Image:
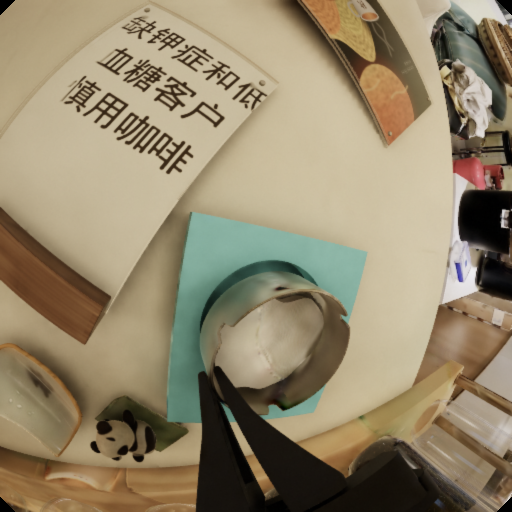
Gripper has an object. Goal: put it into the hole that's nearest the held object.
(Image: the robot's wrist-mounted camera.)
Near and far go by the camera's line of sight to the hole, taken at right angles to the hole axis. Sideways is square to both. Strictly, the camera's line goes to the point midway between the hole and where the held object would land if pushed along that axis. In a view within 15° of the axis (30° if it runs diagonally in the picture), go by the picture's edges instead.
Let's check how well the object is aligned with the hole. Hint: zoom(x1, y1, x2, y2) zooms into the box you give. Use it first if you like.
zoom(120, 190, 340, 410)
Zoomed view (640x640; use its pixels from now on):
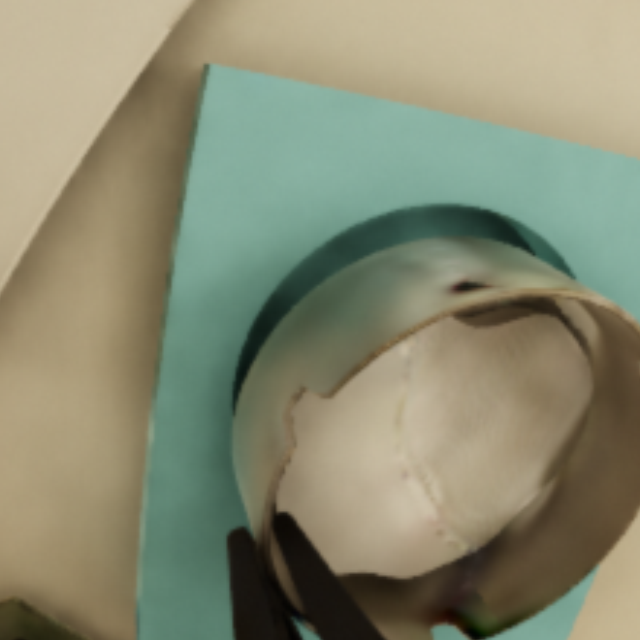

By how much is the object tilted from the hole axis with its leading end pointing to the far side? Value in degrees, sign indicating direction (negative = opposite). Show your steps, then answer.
Leading end at (424, 418)
30 mm back along its center line: (491, 500)
If it were straight, that would be at (484, 493)
The difference has a component of 9.6 px to the far side
At about 4.05 px/mm, that's 9.6 / 4.05 = 2.4 mm
Its rear end leans asin(2.4 / 30) = 5° that way, so its leading end points to the near side
Answer: -5

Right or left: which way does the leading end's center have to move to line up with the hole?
right

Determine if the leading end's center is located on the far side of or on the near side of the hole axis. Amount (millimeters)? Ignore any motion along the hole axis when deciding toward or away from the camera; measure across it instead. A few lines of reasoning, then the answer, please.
Leading end at (424, 418), hole at (428, 395)
Gap along the axis ≈ 5.0 mm
Pushed straight in, it lands at (416, 408)
Its miss has a component of 2.2 px to the far side
Scale that way ≈ 3.82 px/mm
Offset = 2.2 / 3.82 = 0.6 mm
Answer: far side, 0.6 mm
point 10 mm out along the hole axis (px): (446, 416)
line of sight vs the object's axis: 40°
